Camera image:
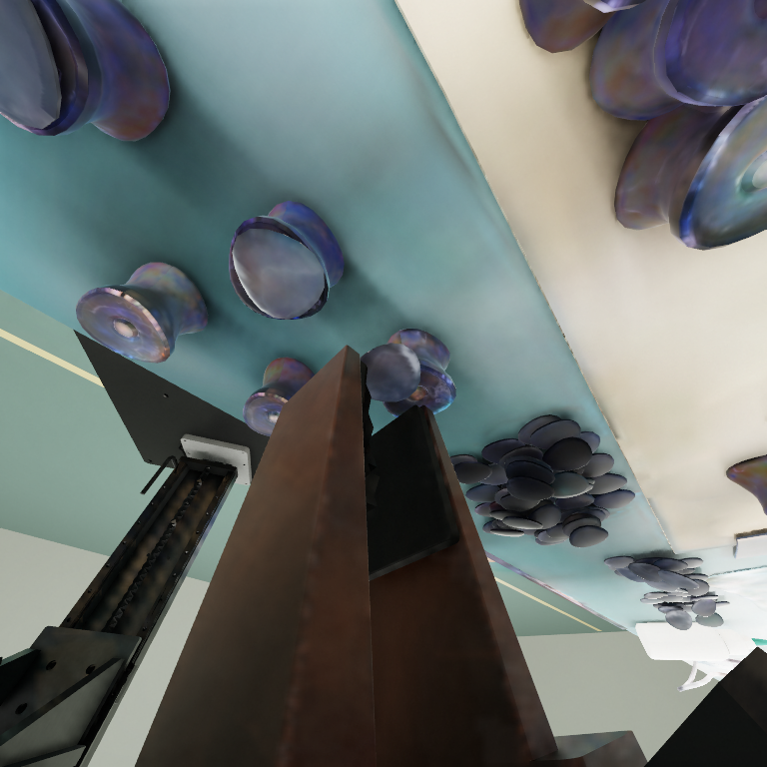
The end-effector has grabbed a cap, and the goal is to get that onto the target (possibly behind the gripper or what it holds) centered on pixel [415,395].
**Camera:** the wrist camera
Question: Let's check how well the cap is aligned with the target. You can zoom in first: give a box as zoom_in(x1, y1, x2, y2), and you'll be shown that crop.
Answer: zoom_in(280, 250, 510, 480)
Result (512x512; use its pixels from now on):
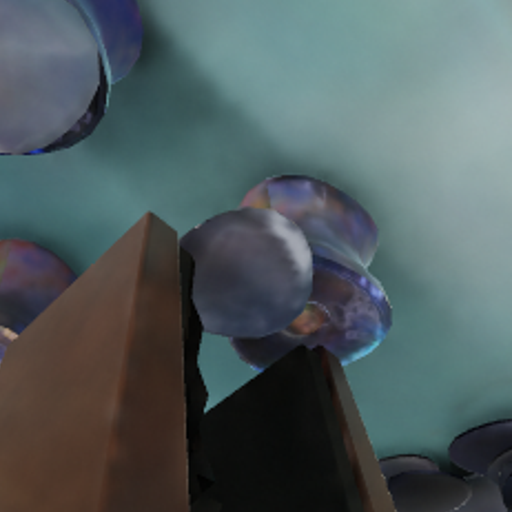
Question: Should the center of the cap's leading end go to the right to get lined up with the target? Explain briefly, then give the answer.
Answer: Leading end at (237, 275), target at (302, 323)
Gap along the axis ≈ 2.5 mm
Pushed straight on, it lands at (238, 263)
Its miss has a component of 65.2 px to the left
Scale that way ≈ 7.53 px/mm
Offset = 65.2 / 7.53 = 8.7 mm
=> Yes
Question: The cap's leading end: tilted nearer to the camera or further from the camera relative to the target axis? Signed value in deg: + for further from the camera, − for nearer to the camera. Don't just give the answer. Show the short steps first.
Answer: Leading end at (237, 275)
10 mm back along its center line: (245, 330)
If it were straight, that would be at (232, 331)
The difference has a component of 0.9 px nearer to the camera
At about 6.45 px/mm, that's 0.9 / 6.45 = 0.1 mm
Its tail end leans asin(0.1 / 10) = 1° that way, so its leading end points further from the camera
=> 1
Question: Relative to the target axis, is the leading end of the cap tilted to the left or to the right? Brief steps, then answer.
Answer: Leading end at (237, 275)
10 mm back along its center line: (245, 330)
If it were straight, that would be at (232, 331)
The difference has a component of 13.4 px to the right
At about 8.89 px/mm, that's 13.4 / 8.89 = 1.5 mm
Its tail end leans asin(1.5 / 10) = 9° that way, so its leading end points to the left
=> Left
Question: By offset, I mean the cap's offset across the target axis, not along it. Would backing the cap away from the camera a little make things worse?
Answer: No
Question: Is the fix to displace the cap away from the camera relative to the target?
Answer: Yes
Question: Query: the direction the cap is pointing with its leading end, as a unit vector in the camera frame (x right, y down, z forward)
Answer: [-0.08, -0.64, 0.77]
